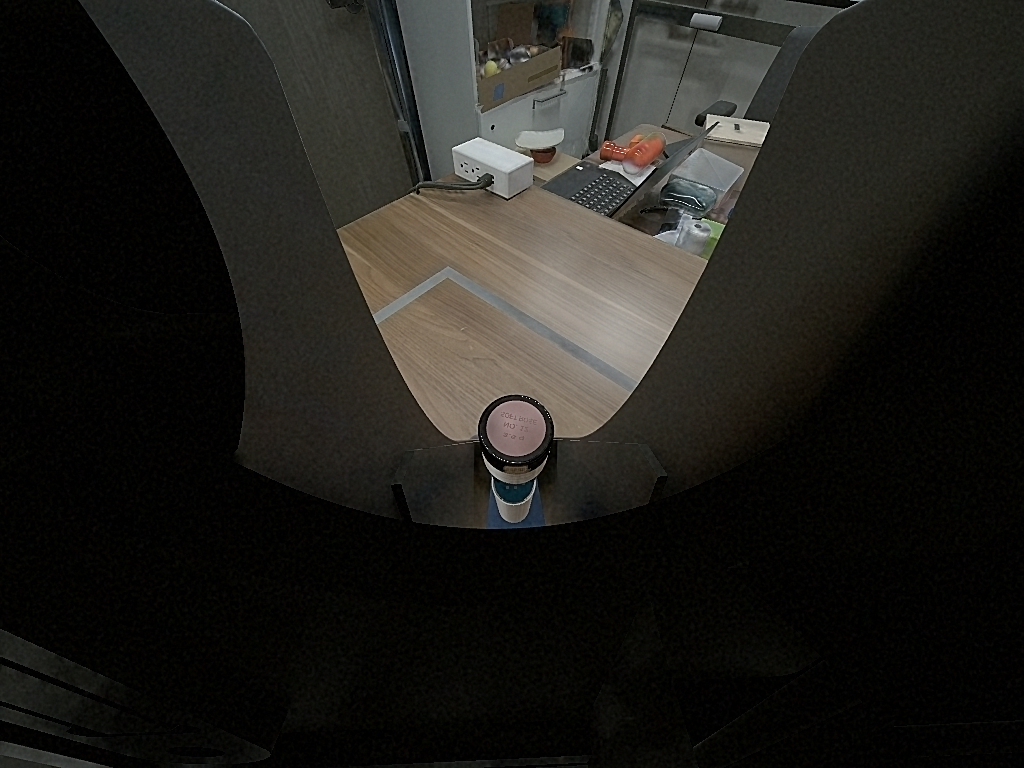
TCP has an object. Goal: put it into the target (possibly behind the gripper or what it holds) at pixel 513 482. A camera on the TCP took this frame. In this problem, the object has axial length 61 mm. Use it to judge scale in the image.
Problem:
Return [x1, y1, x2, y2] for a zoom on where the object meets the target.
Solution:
[440, 400, 560, 520]
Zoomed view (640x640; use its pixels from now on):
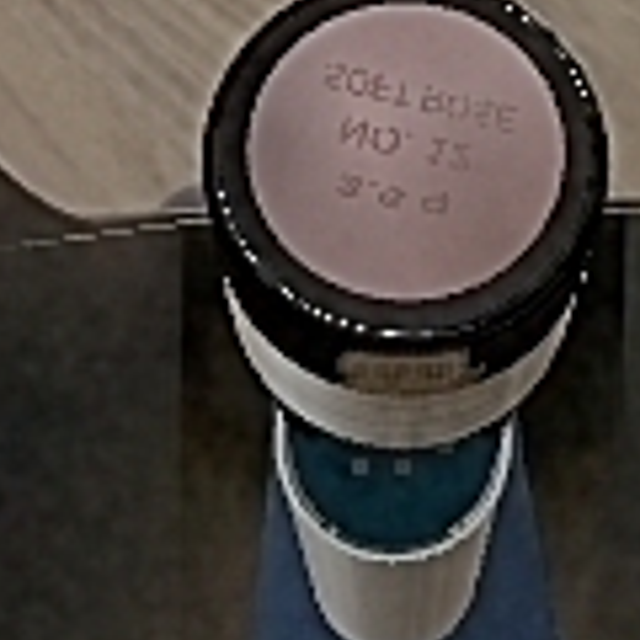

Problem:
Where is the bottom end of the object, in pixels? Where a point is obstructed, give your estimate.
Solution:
(393, 439)

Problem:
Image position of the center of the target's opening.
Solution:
(393, 437)

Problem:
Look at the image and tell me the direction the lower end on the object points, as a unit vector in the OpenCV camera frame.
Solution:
[0.00, 0.50, 0.87]

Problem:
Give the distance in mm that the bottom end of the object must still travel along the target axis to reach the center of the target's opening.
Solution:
Unclear from nearly end-on: probably 3 to 18 mm. A look from the side would help.

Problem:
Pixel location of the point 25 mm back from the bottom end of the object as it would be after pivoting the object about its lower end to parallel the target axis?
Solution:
(393, 342)

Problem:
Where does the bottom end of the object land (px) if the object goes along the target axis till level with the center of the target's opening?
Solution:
(393, 457)

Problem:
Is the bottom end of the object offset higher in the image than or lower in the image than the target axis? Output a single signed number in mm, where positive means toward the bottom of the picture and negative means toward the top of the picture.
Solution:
2

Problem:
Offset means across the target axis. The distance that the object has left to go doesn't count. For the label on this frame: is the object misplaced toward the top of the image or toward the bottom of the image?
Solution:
Bottom

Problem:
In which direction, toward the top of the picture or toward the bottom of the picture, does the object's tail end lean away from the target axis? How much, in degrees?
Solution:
2° down

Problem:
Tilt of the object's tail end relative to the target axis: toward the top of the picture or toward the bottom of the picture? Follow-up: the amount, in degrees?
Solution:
2° down

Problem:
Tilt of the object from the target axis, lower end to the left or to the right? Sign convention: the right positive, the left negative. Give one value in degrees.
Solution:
-1
